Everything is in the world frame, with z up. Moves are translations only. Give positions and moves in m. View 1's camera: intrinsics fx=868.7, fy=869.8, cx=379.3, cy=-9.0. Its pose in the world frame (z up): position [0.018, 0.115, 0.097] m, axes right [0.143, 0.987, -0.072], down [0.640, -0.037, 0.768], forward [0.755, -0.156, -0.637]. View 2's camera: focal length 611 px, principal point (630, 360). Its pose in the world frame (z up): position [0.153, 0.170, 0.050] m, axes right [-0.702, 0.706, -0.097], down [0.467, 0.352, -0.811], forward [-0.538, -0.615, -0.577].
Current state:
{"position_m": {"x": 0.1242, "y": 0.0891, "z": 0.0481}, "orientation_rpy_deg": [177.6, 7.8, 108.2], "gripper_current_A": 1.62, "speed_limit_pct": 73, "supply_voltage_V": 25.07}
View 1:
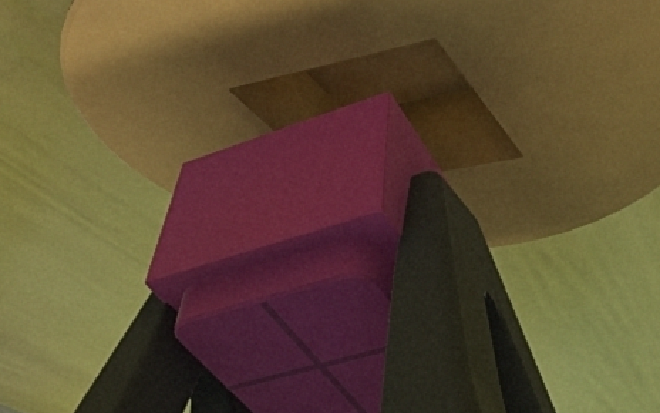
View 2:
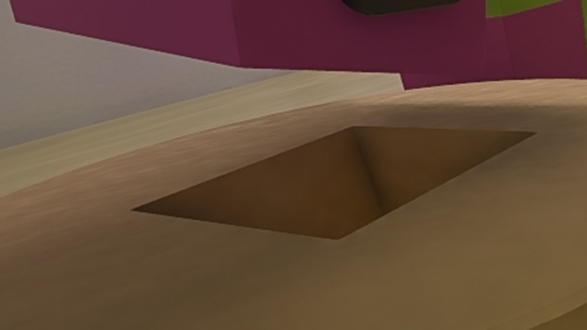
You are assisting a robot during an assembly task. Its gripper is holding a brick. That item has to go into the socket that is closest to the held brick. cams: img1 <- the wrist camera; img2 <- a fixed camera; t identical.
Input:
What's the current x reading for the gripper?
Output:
0.1242 m
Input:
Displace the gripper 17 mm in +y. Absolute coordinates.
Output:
{"x": 0.1242, "y": 0.1061, "z": 0.0481}
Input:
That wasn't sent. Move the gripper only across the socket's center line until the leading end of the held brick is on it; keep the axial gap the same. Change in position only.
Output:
{"x": -0.0010, "y": 0.0053, "z": 0.0000}
